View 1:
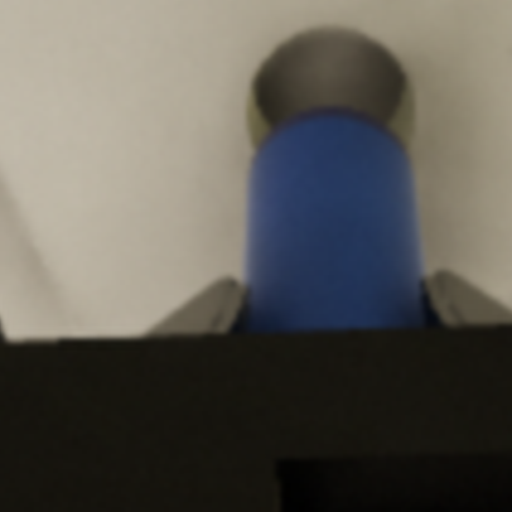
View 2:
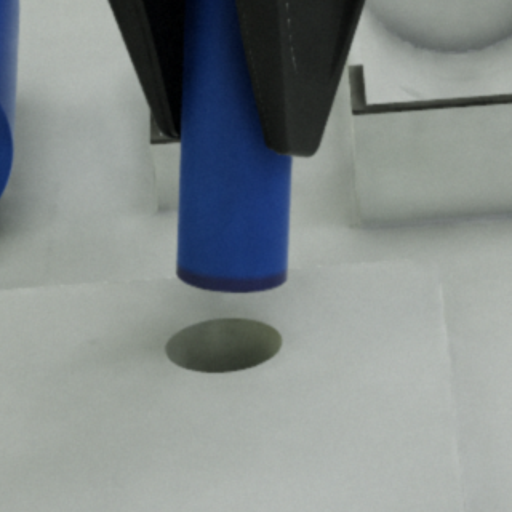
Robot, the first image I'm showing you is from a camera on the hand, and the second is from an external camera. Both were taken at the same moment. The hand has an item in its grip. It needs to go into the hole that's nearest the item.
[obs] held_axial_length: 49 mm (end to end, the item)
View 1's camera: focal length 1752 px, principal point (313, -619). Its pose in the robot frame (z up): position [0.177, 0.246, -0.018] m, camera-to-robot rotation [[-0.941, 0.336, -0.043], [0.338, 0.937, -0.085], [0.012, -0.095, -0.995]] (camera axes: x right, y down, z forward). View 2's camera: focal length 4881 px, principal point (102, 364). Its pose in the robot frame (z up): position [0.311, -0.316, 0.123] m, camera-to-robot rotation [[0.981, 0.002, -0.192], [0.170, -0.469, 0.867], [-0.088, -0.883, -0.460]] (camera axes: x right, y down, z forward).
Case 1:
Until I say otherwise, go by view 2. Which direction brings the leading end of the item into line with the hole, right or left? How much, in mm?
left, 2.0 mm
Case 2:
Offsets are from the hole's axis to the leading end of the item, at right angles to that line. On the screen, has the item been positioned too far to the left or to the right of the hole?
It has been positioned too far to the right.
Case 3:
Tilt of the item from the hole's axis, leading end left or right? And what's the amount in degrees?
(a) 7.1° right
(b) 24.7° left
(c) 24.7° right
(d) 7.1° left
d
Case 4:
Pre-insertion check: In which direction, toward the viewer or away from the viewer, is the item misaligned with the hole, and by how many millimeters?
Away from the viewer, 3.0 mm
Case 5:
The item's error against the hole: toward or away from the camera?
Away
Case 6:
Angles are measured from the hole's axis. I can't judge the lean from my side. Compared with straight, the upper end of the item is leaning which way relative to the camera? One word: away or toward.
away
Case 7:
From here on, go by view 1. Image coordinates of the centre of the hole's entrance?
(330, 113)
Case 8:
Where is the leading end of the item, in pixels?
(330, 181)
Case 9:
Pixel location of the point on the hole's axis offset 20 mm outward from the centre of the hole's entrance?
(335, 185)
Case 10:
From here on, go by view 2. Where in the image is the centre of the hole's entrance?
(223, 344)
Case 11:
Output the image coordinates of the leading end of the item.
(231, 279)
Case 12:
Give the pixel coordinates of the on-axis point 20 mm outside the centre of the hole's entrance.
(212, 220)
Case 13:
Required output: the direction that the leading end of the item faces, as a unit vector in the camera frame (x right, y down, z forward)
[-0.03, 0.96, 0.28]
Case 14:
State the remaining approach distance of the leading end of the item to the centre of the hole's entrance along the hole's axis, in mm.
9.0 mm
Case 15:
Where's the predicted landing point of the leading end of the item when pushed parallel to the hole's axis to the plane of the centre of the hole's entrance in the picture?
(236, 334)
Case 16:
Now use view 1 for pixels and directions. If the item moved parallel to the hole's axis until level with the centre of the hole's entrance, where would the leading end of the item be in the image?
(329, 149)
